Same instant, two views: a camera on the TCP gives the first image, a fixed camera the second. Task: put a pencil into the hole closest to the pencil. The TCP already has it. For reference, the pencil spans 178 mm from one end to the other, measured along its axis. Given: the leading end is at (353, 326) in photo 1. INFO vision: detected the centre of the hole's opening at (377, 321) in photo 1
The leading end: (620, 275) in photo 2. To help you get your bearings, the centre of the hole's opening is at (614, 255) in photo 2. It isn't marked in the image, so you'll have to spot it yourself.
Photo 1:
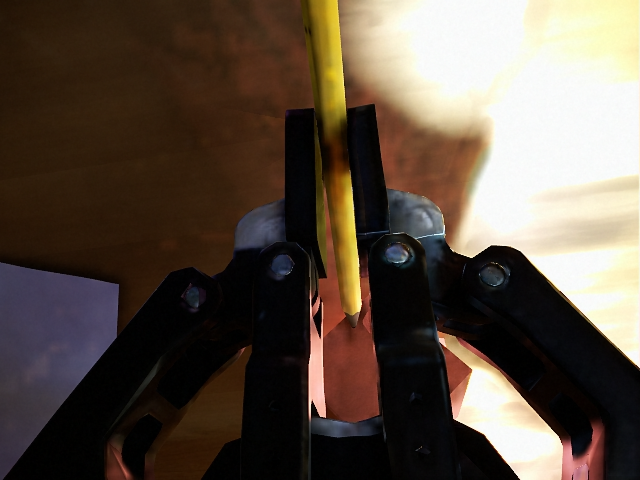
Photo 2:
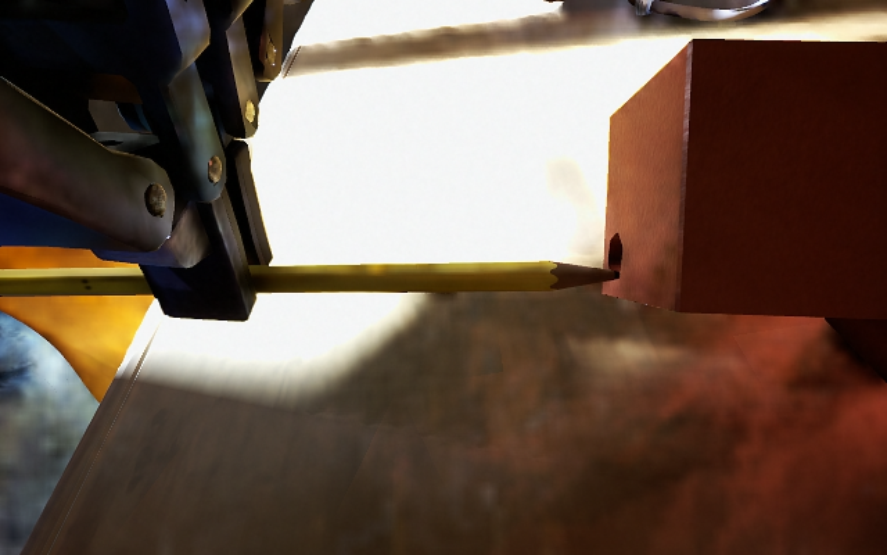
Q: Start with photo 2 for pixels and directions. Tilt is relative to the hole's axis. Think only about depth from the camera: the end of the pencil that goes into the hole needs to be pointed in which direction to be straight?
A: Away from the camera

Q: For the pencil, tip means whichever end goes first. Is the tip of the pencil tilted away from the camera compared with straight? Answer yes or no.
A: no

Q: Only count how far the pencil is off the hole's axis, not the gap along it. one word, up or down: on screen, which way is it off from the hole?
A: down

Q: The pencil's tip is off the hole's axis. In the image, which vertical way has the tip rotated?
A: Up

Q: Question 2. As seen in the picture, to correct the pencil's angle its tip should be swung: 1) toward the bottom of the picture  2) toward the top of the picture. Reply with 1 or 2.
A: 1

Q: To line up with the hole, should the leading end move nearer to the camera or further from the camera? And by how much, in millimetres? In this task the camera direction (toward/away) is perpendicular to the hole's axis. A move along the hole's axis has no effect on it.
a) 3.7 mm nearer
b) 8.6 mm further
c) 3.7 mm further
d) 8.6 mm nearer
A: b

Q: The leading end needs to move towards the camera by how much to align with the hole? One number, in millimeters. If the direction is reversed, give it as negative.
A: -8.6
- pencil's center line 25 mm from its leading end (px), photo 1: (350, 293)
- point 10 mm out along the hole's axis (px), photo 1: (377, 310)
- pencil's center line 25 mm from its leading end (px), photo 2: (515, 276)
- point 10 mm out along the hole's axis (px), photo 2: (575, 254)
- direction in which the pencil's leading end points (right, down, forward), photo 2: [1.00, -0.01, -0.09]
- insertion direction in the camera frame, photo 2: [1.00, 0.03, -0.03]
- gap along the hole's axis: 1.2 mm
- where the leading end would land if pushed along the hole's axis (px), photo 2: (625, 275)
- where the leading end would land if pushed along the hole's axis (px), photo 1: (353, 327)
